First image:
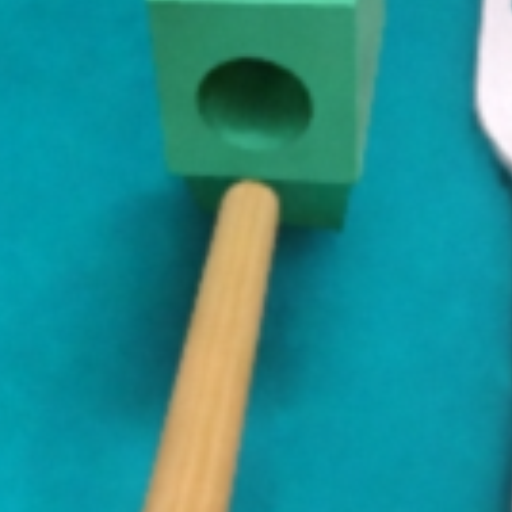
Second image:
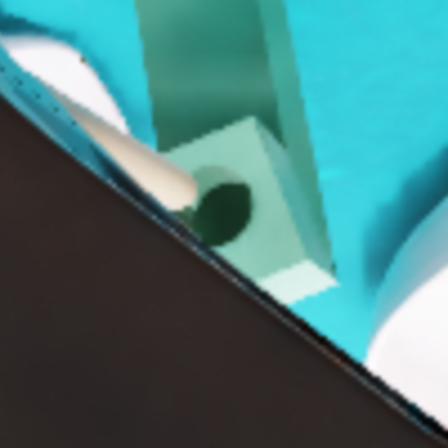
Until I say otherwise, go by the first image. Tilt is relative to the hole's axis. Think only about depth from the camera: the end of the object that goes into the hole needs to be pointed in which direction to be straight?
Toward the camera
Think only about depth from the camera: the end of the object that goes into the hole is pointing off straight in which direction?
Away from the camera
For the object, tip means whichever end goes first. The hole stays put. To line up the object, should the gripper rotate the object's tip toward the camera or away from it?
Rotate the tip 2° toward the camera.
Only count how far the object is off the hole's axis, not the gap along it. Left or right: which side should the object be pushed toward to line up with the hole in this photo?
left
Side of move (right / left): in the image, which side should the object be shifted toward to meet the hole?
Left
